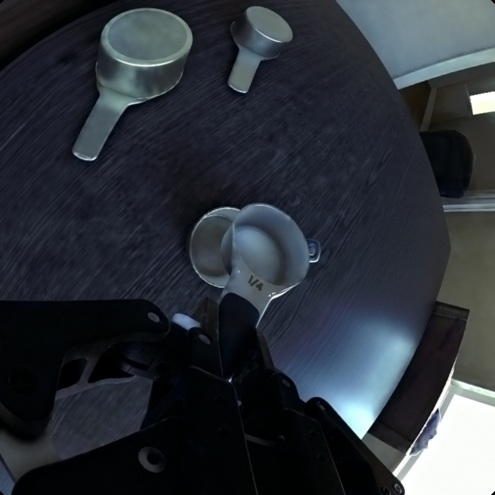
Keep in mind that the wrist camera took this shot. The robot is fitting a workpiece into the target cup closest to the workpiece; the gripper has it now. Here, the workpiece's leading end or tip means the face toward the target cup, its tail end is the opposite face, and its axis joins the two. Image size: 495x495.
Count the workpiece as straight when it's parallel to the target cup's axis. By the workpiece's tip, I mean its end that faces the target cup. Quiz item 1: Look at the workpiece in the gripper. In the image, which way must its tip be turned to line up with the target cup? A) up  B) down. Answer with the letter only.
A
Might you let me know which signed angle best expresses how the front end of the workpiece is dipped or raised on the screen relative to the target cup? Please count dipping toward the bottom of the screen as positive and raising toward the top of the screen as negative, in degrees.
+28°
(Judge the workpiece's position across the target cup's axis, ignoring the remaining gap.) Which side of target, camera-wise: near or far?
Far.
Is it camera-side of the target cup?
No.
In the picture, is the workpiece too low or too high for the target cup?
It's too low in the picture.
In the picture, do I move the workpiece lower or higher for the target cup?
Move it higher in the picture.
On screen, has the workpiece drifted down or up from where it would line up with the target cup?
Down
